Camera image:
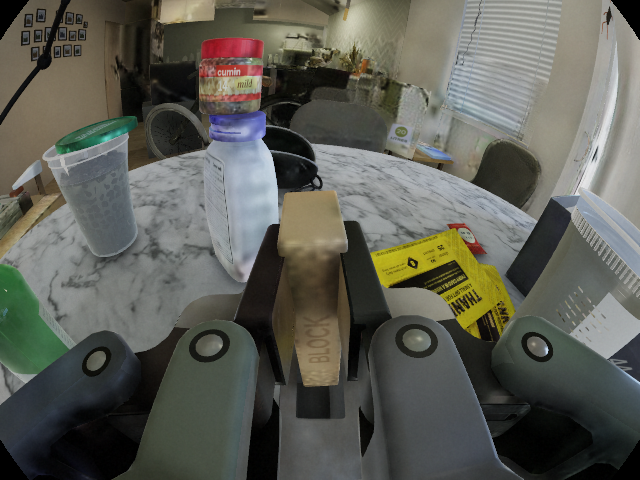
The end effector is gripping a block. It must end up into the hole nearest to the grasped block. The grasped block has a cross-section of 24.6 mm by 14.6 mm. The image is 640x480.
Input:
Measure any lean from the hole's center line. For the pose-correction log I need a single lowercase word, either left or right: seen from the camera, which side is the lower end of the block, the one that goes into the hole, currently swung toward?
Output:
right

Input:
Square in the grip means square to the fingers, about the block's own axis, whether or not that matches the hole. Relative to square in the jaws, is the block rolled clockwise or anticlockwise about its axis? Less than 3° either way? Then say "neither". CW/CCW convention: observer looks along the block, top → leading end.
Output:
neither

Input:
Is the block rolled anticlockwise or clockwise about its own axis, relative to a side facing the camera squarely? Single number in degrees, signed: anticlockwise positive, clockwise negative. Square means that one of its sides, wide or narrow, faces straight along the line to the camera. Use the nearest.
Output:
0

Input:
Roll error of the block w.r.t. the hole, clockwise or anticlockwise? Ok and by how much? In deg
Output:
2° anticlockwise

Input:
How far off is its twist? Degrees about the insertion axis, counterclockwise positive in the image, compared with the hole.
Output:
+2

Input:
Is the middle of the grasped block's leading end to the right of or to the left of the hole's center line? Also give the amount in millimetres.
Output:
4 mm left

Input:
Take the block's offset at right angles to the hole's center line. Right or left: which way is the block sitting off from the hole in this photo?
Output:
left

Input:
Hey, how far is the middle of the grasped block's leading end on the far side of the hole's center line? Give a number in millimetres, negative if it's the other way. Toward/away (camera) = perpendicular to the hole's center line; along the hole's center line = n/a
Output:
10

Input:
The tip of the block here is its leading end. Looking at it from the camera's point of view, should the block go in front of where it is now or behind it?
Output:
front

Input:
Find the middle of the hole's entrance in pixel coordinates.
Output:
[320, 386]

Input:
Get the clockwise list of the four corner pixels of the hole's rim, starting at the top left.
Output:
[297, 355], [341, 357], [345, 418], [295, 418]

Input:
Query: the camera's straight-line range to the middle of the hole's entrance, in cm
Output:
11.9 cm

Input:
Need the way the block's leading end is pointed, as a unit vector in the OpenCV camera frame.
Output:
[0.03, 0.81, 0.59]

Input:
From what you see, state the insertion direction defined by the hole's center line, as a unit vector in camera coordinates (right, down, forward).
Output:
[-0.13, 0.79, 0.60]

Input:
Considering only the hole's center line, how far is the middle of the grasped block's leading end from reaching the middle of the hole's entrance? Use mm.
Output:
4 mm

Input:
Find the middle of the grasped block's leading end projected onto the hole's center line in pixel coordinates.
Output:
[321, 383]

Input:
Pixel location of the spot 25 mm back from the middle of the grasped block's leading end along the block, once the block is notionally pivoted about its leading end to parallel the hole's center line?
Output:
[328, 333]

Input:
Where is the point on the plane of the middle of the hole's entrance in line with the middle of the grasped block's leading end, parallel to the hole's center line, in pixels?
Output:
[318, 365]
